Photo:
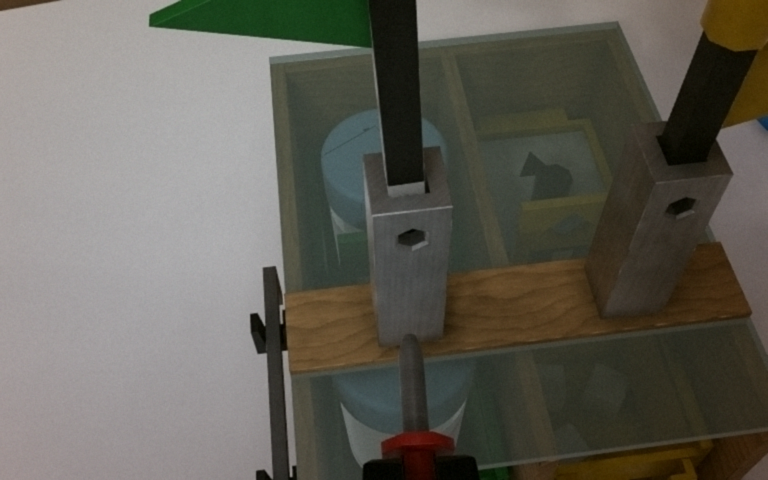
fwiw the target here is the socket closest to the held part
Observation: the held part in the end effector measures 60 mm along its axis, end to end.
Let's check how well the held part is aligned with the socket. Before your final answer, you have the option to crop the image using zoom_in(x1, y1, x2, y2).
zoom_in(300, 200, 560, 460)
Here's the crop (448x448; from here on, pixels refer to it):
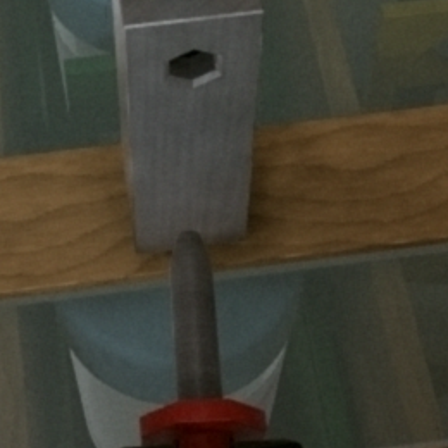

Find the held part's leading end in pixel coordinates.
[188, 234]

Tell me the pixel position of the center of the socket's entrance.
[193, 68]

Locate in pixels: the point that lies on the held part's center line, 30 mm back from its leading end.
[203, 444]

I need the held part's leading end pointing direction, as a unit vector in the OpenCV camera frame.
[-0.05, -0.83, 0.56]

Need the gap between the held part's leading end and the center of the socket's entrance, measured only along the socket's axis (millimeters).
24.0 mm

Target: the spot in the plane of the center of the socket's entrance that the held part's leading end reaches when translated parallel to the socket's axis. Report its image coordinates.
[165, 94]

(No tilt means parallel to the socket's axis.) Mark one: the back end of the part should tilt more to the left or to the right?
right

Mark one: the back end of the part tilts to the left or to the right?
left

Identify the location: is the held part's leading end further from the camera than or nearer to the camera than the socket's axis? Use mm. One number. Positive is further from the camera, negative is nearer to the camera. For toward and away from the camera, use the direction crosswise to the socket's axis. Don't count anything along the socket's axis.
5.4
